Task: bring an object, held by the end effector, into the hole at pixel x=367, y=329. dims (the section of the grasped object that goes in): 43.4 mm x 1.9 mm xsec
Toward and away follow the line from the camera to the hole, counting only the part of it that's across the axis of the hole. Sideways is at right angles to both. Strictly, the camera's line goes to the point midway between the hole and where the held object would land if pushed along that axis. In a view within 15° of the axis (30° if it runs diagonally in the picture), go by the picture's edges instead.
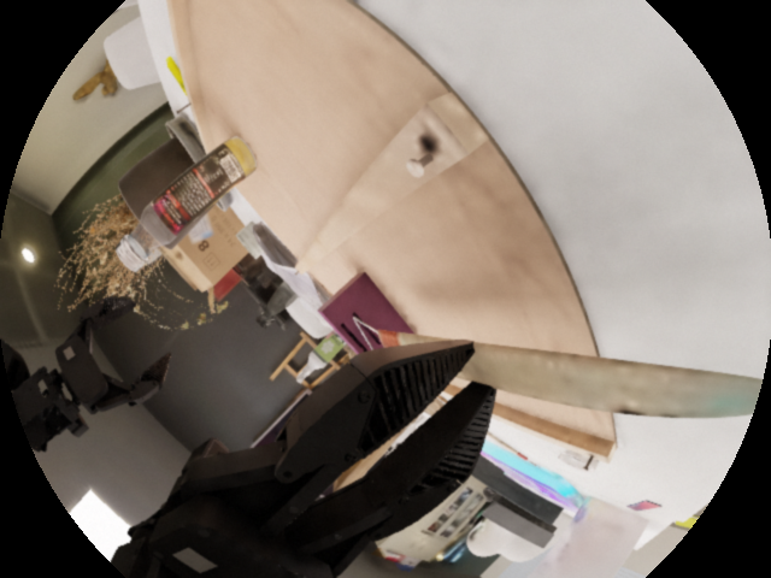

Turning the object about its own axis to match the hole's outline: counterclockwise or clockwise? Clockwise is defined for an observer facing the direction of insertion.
counterclockwise
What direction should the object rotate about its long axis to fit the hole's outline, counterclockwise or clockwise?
counterclockwise
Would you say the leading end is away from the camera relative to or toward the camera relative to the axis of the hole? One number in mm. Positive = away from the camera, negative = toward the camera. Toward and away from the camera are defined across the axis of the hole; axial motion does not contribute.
-3.1
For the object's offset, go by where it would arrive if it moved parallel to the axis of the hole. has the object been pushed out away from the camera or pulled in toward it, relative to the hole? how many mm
pulled in toward the camera, 3.1 mm
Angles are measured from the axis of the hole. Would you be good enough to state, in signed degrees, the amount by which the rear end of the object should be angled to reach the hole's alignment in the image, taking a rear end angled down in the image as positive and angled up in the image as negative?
+3°
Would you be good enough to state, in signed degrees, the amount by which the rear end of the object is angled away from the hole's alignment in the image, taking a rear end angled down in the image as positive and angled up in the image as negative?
-3°
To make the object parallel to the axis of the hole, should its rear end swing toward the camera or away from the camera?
away
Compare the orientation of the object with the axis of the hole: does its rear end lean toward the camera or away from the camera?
toward
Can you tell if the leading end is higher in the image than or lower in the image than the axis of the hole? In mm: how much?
lower, 6.8 mm
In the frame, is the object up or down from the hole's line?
It's down from the line in the frame.
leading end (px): x=363, y=334
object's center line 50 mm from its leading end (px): x=383, y=339
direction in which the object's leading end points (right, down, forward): [-0.41, 0.07, 0.91]
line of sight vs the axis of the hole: 23°
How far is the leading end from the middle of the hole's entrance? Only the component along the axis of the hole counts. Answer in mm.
Can't tell exactly at this size: about 0 to 24 mm. A closer look would settle it.
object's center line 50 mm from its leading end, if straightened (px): x=384, y=343
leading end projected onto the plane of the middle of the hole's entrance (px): x=362, y=334
